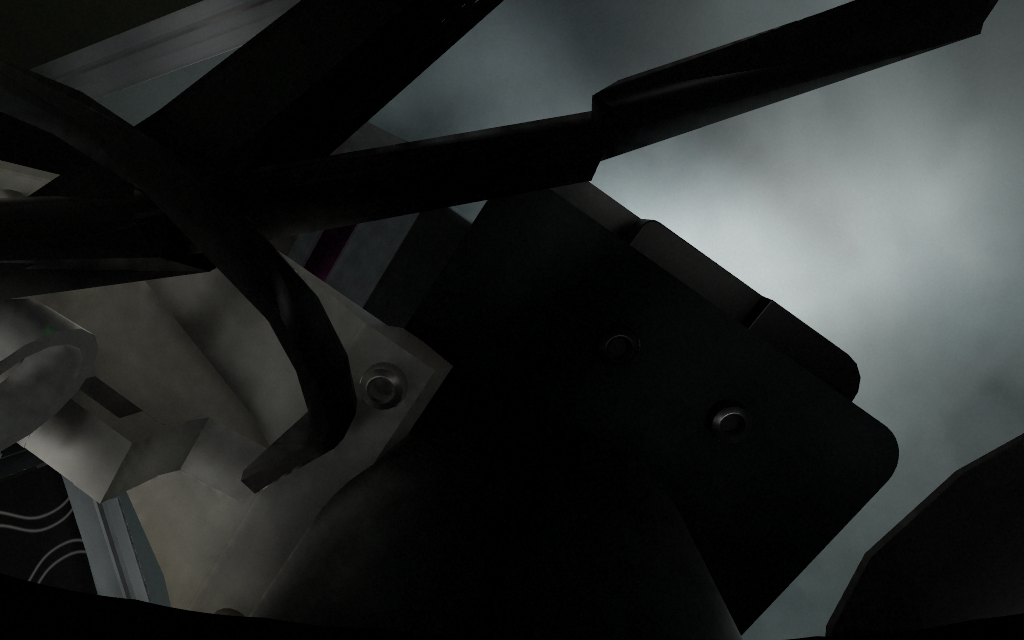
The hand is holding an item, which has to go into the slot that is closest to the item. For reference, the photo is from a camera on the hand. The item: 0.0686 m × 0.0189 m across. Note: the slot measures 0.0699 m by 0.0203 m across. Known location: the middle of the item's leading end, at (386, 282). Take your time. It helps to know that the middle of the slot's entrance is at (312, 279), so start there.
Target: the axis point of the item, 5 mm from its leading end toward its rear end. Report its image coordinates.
(397, 290)
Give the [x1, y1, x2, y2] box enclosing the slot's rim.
[254, 199, 368, 355]
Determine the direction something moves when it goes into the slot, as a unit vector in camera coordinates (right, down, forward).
[-0.81, -0.58, 0.08]
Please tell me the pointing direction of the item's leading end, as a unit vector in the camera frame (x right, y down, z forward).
[-0.80, -0.58, 0.15]
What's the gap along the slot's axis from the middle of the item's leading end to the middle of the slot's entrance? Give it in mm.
31 mm
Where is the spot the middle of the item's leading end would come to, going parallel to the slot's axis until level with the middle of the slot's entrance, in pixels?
(316, 231)
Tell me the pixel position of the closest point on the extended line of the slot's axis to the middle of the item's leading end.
(375, 325)
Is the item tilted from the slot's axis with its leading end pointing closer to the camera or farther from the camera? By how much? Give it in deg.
4° farther
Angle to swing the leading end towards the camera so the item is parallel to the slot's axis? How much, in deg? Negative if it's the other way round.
4
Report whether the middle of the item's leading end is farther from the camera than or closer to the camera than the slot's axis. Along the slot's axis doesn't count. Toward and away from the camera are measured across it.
closer
